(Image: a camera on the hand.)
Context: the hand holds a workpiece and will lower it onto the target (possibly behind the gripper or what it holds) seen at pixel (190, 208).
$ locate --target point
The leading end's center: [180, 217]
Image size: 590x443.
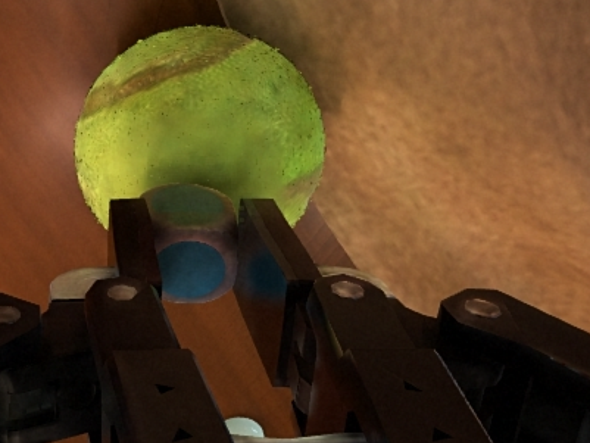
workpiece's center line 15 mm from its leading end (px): [189, 253]

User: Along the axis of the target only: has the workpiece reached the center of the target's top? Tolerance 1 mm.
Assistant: no
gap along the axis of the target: 6.5 mm
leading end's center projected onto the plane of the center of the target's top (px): [182, 203]
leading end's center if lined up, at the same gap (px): [188, 223]

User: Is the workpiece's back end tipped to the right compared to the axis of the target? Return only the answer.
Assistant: yes

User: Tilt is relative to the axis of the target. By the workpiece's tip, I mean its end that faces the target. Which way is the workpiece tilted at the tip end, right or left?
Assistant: Left

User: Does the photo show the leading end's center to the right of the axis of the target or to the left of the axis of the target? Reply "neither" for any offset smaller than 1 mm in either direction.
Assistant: left

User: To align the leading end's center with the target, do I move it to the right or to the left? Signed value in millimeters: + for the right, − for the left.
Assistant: +2.0

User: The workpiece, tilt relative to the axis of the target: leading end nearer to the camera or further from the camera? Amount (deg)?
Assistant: further, 3°

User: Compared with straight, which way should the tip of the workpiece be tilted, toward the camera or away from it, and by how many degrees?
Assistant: Toward the camera, 3°

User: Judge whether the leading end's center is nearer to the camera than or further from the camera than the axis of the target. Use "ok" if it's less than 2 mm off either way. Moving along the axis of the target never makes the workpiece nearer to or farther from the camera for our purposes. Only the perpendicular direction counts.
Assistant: ok
